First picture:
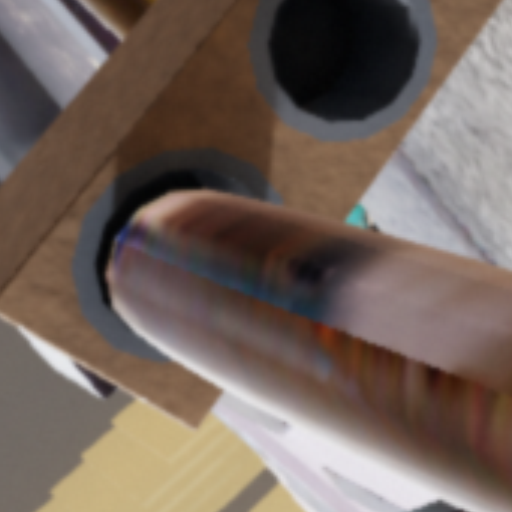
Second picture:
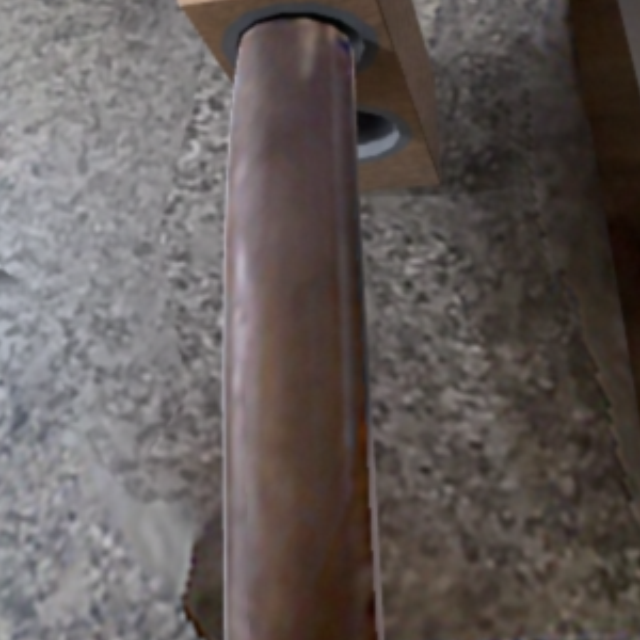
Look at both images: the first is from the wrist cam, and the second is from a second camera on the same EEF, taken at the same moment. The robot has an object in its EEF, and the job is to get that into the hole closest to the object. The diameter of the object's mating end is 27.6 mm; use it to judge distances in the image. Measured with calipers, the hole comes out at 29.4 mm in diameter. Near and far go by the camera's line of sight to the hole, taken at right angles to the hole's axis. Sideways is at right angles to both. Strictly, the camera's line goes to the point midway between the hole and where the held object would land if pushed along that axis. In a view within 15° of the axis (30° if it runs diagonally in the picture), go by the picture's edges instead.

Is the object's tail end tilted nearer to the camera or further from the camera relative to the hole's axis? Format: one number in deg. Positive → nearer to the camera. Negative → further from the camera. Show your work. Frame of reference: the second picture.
Leading end at (295,47)
50 mm back along its center line: (292,260)
If it were straight, that would be at (290,259)
The difference has a component of 0.3 px further from the camera
At about 1.69 px/mm, that's 0.3 / 1.69 = 0.2 mm
Its tail end leans asin(0.2 / 50) = 0° that way
=> 0
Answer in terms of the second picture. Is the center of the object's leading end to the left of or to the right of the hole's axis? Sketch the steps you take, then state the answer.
Leading end at (295,47), hole at (299,48)
Gap along the axis ≈ 0.8 mm
Pushed straight in, it lands at (295,44)
Its miss has a component of 4.2 px to the left
Scale that way ≈ 4.4 px/mm
Offset = 4.2 / 4.4 = 1.0 mm
=> left
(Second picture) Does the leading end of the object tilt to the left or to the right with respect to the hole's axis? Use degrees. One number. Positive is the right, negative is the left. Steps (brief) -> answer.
Leading end at (295,47)
50 mm back along its center line: (292,260)
If it were straight, that would be at (290,259)
The difference has a component of 2.4 px to the right
At about 5.02 px/mm, that's 2.4 / 5.02 = 0.5 mm
Its tail end leans asin(0.5 / 50) = 1° that way, so its leading end points to the left
=> -1
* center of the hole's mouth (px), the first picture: (186,254)
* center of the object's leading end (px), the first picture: (185,264)
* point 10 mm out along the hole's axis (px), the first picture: (209,263)
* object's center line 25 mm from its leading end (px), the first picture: (243,289)
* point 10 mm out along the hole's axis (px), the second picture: (299,86)
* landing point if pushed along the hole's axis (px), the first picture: (183,263)
